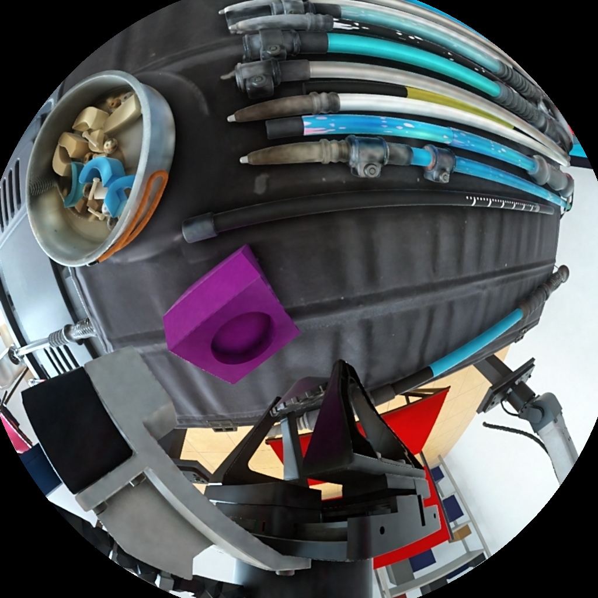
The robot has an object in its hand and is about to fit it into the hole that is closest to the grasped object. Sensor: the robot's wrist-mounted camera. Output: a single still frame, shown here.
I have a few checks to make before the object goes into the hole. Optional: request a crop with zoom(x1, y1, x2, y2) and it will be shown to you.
zoom(160, 290, 340, 470)
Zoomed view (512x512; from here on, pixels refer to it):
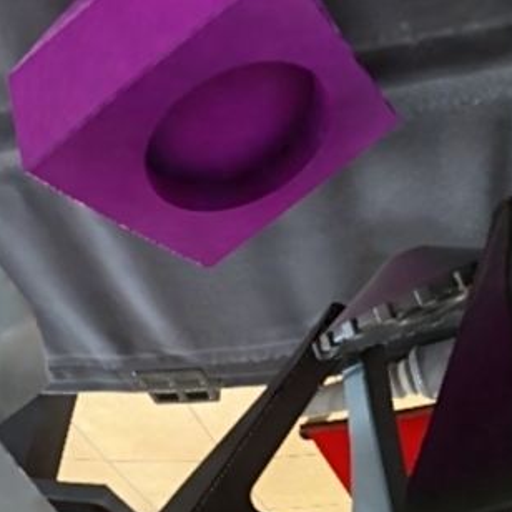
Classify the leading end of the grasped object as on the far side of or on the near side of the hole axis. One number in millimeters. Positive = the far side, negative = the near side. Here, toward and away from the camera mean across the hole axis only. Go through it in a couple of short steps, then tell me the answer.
Leading end at (407, 255), hole at (242, 143)
Gap along the axis ≈ 30.5 mm
Pushed straight in, it lands at (340, 163)
Its miss has a component of 69.3 px to the far side
Scale that way ≈ 2.53 px/mm
Offset = 69.3 / 2.53 = 27.4 mm
Final answer: +27.4
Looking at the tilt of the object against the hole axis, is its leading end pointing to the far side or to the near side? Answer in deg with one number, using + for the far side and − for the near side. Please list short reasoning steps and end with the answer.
Leading end at (407, 255)
10 mm back along its center line: (424, 295)
If it were straight, that would be at (431, 288)
The difference has a component of 3.0 px to the far side
At about 1.46 px/mm, that's 3.0 / 1.46 = 2.1 mm
Its tail end leans asin(2.1 / 10) = 12° that way, so its leading end points to the near side
Final answer: -12
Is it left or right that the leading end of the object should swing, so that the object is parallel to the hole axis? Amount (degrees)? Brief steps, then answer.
Leading end at (407, 255)
10 mm back along its center line: (424, 295)
If it were straight, that would be at (431, 288)
The difference has a component of 8.9 px left
At about 4.55 px/mm, that's 8.9 / 4.55 = 2.0 mm
Its tail end leans asin(2.0 / 10) = 12° that way, so its leading end points right
Final answer: Left, 12°
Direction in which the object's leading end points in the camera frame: [-0.39, -0.77, 0.51]
